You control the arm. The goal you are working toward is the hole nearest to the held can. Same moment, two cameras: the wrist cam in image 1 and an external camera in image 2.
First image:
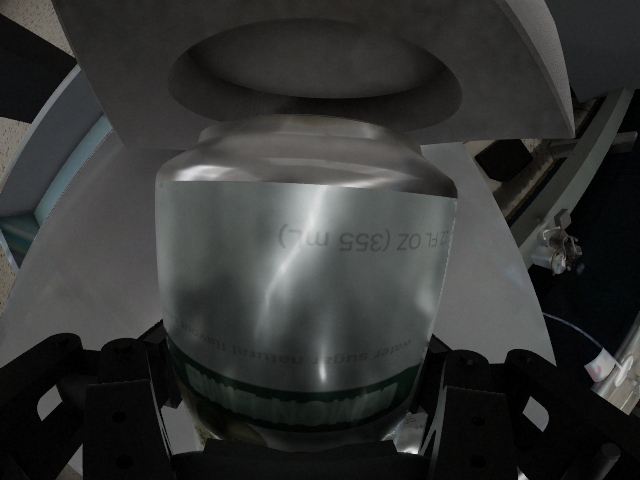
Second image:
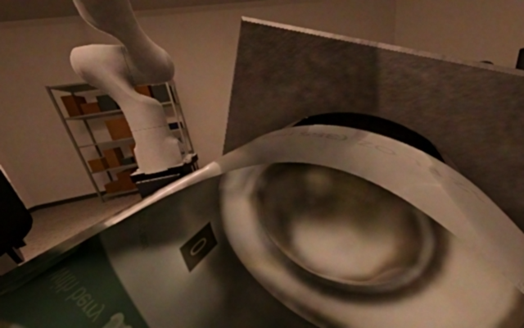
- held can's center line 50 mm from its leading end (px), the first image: [297, 336]
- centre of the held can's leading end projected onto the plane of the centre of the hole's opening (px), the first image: [312, 101]
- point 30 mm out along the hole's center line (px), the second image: [302, 288]
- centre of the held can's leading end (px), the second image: [323, 225]
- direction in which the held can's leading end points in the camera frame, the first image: [0.07, -0.98, -0.19]
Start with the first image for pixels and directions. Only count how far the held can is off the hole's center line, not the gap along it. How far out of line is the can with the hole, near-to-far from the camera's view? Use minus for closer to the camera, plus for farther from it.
-0.6 mm
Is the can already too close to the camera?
Yes
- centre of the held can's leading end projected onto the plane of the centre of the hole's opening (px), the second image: [328, 209]
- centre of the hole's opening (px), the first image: [313, 102]
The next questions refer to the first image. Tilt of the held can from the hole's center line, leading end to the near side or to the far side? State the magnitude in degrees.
near side, 3.0°
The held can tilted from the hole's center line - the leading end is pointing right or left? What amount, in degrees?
right, 0.6°
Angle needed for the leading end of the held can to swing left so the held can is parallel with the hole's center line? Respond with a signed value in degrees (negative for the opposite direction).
0.6
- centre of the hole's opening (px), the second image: [329, 211]
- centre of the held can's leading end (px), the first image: [310, 137]
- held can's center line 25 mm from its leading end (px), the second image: [294, 308]
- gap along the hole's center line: 9.0 mm
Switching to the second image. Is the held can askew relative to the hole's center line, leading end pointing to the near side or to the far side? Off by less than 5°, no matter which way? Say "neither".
neither
